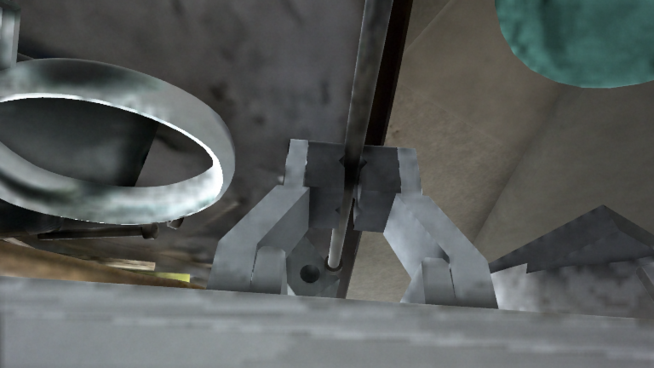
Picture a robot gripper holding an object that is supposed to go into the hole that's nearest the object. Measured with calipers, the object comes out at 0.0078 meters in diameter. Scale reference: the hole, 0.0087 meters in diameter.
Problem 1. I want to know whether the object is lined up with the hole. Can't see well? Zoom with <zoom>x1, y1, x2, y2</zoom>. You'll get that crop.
<zoom>270, 210, 370, 310</zoom>
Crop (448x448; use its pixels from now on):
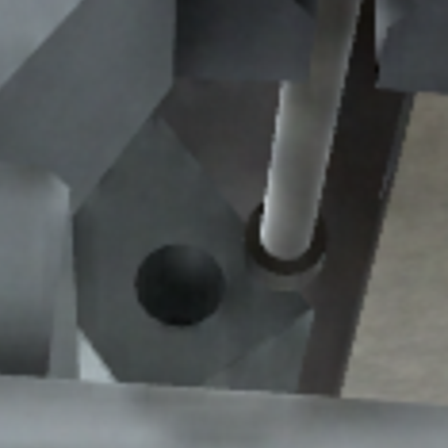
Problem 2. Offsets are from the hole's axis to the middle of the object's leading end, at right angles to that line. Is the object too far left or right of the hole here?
right
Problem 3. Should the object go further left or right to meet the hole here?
left
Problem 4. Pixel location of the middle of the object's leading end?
(283, 251)
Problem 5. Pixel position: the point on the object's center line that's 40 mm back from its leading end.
(316, 62)
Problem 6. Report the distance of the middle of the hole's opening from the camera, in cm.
17.2 cm
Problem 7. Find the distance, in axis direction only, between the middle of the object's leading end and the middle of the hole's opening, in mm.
3.4 mm
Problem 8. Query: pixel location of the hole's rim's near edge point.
(173, 326)
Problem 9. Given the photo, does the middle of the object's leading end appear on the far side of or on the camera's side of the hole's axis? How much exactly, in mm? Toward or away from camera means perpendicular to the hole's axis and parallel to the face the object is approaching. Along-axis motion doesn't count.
far side, 3.2 mm
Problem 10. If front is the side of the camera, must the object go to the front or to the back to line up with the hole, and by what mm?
To the front, 3.2 mm.
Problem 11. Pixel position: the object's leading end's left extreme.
(242, 246)
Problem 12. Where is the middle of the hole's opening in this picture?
(180, 284)
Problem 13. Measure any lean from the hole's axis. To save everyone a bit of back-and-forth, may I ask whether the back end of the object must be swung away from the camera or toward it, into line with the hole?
Away
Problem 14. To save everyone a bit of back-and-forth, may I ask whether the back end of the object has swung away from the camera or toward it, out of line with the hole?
Toward
